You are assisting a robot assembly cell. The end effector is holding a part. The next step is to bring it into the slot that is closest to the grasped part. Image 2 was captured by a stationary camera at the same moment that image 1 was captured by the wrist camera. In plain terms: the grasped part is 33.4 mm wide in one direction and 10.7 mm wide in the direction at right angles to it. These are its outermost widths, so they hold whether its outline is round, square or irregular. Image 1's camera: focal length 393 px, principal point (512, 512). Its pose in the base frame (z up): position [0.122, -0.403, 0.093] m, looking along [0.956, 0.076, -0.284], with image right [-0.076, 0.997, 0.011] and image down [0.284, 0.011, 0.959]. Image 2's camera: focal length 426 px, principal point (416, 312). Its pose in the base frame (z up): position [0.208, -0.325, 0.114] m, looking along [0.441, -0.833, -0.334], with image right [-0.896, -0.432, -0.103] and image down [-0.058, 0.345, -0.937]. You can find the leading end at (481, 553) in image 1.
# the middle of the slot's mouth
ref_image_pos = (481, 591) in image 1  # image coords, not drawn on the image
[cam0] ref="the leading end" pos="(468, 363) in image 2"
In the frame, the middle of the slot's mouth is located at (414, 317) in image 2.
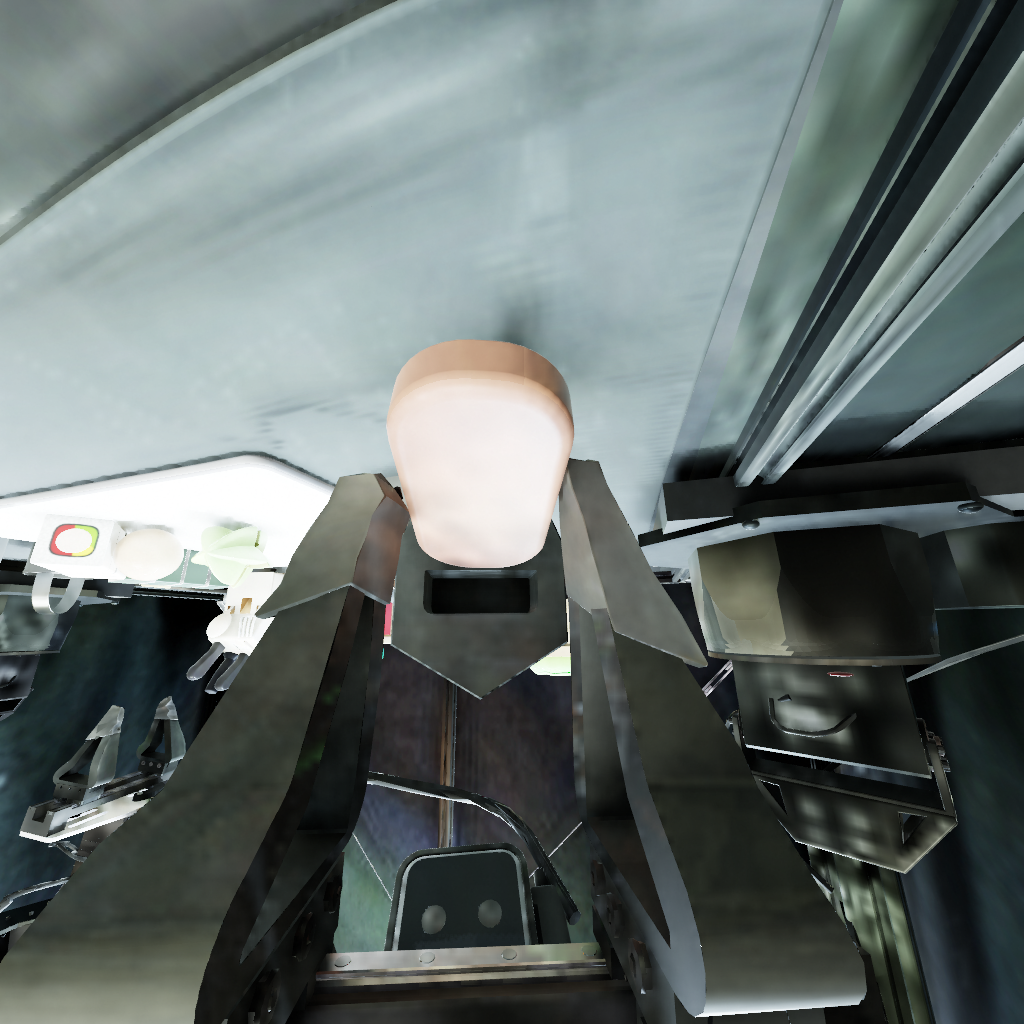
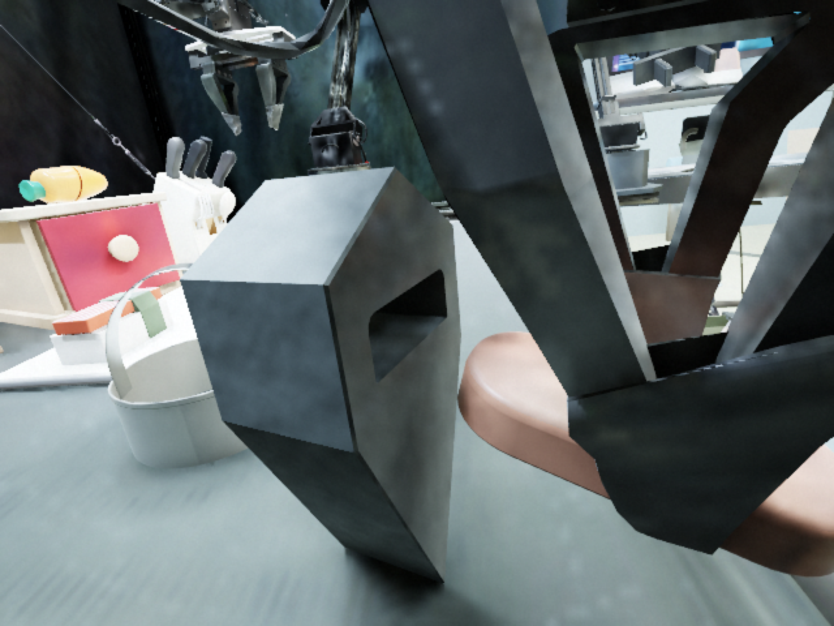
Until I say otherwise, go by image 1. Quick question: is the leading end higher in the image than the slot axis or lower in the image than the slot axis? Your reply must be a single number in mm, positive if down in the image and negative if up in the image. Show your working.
Leading end at (481, 553), slot at (481, 591)
Gap along the axis ≈ 12.0 mm
Pushed straight in, it lands at (481, 560)
Its miss has a component of 30.9 px up in the image
Scale that way ≈ 3.11 px/mm
Offset = 30.9 / 3.11 = 9.9 mm
Answer: -9.9
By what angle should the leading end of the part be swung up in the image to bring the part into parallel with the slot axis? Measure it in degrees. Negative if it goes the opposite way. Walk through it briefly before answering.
Leading end at (481, 553)
50 mm back along its center line: (482, 436)
If it were straight, that would be at (482, 501)
The difference has a component of 69.2 px up in the image
At about 5.07 px/mm, that's 69.2 / 5.07 = 13.6 mm
Its rear end leans asin(13.6 / 50) = 16° that way, so its leading end points down in the image
Answer: 16
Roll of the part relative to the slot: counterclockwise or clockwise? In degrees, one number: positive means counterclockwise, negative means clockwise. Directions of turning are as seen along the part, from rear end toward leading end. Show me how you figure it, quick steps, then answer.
Across its leading end, its midline runs from (453, 553) to (509, 554)
Matched to the slot, that would run from (453, 553) to (509, 553)
So it's rolled about 2° clockwise
Answer: -2
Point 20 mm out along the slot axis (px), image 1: (481, 584)
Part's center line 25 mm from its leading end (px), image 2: (587, 408)
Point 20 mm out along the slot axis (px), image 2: (503, 323)
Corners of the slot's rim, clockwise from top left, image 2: (366, 317), (443, 266), (447, 316), (376, 384)
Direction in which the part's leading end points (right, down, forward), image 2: [-0.89, -0.31, 0.33]
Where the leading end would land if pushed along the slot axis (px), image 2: (418, 357)
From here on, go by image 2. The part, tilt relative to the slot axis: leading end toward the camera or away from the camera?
Toward
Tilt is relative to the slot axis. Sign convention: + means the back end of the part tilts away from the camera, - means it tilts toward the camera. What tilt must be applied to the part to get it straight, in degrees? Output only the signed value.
-7
